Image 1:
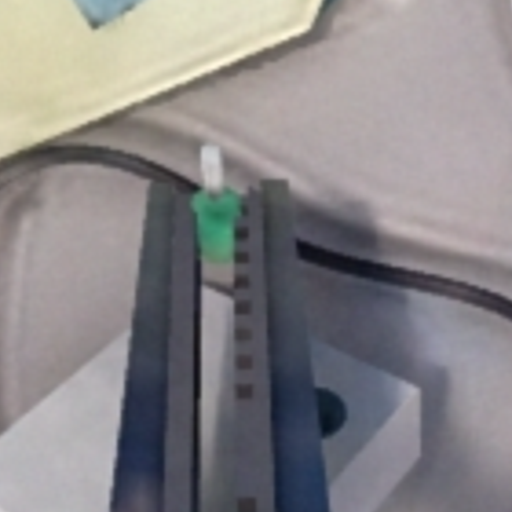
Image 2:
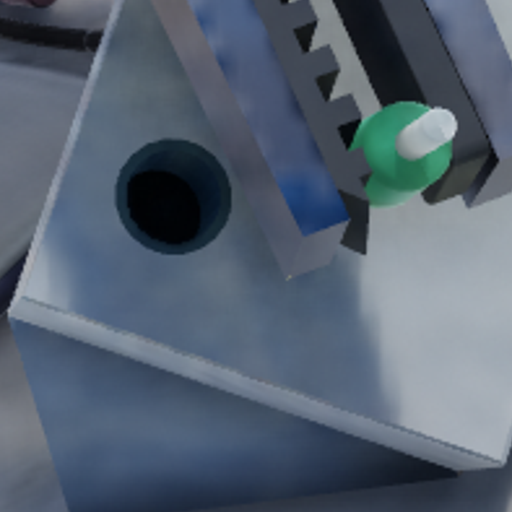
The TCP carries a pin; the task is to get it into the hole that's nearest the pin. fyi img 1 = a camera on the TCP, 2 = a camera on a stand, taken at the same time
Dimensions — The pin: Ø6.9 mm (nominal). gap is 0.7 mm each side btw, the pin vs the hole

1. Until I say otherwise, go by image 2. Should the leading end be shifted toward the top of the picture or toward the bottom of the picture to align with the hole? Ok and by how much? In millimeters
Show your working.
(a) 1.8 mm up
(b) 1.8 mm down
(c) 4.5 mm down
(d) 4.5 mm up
Leading end at (379, 164), hole at (173, 196)
Gap along the axis ≈ 26.0 mm
Pushed straight in, it lands at (301, 217)
Its miss has a component of 20.3 px toward the bottom of the picture
Scale that way ≈ 11.23 px/mm
Offset = 20.3 / 11.23 = 1.8 mm
So: a
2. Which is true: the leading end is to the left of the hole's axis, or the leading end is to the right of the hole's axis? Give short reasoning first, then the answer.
Leading end at (379, 164), hole at (173, 196)
Gap along the axis ≈ 26.0 mm
Pushed straight in, it lands at (301, 217)
Its miss has a component of 127.7 px right
Scale that way ≈ 11.27 px/mm
Offset = 127.7 / 11.27 = 11.3 mm
So: Right
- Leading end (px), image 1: (221, 251)
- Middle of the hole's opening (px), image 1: (310, 413)
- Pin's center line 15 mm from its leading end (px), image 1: (211, 158)
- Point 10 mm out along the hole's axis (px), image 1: (305, 362)
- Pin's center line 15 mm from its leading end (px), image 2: (433, 129)
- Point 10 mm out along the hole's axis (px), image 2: (192, 176)
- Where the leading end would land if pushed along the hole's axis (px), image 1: (240, 388)
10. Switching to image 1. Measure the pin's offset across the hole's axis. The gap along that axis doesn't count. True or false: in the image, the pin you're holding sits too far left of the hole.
True
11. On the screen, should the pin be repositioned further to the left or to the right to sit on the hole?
It should be repositioned further to the right.
